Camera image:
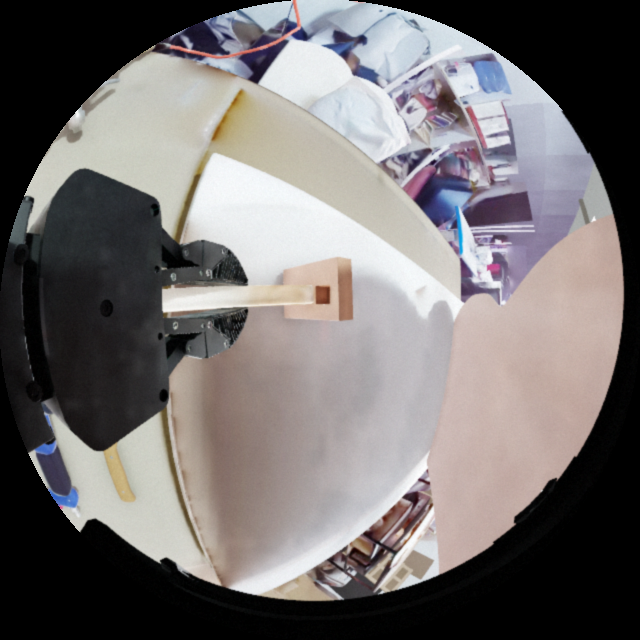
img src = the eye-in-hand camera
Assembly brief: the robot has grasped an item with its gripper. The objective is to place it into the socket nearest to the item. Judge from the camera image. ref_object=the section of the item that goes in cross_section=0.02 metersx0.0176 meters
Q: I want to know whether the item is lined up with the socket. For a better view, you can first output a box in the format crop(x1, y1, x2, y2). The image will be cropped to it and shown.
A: crop(220, 230, 340, 350)
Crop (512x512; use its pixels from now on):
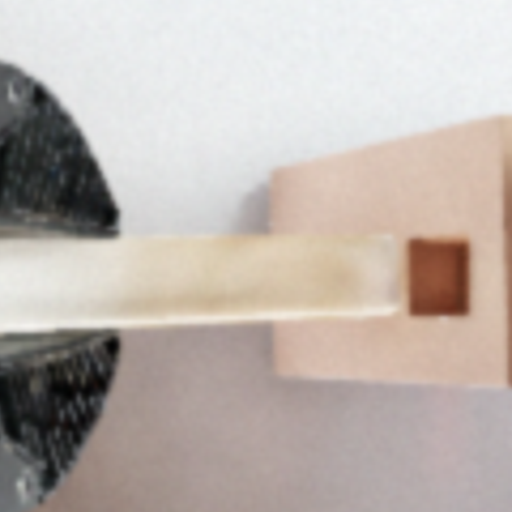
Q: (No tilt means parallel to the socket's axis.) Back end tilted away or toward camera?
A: away
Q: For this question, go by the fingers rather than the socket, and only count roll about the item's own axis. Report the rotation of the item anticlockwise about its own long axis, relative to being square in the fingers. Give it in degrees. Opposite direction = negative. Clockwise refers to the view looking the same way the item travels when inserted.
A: +6.6
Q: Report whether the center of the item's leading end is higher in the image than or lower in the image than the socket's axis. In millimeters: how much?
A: 0.5 mm lower
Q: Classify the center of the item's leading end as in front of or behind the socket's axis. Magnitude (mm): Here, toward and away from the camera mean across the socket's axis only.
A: 14.8 mm behind
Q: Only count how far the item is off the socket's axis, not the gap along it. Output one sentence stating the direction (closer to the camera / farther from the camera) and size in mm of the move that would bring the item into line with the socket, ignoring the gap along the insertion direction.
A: Move it 14.8 mm closer to the camera.
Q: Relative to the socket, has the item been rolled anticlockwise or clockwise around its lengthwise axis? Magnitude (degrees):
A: 4.0° anticlockwise
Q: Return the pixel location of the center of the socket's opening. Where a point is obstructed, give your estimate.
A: [437, 275]
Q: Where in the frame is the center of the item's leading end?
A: [380, 277]
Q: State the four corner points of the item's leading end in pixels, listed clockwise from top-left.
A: [360, 247], [398, 235], [403, 310], [364, 317]
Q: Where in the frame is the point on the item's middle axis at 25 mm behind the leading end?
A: [284, 279]
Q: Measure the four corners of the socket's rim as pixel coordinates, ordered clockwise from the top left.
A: [406, 239], [468, 231], [470, 315], [408, 317]
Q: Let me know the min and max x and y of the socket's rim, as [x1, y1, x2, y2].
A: [406, 231, 470, 317]
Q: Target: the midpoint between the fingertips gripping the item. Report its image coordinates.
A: [64, 285]
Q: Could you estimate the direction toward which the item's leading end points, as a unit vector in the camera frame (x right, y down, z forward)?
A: [0.86, -0.06, 0.51]
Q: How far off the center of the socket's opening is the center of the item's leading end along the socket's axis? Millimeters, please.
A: 4.8 mm
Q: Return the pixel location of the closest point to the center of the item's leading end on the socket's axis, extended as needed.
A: [422, 275]
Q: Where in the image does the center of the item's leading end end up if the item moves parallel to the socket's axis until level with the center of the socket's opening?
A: [396, 277]
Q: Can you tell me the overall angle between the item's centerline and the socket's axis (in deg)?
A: 11.5
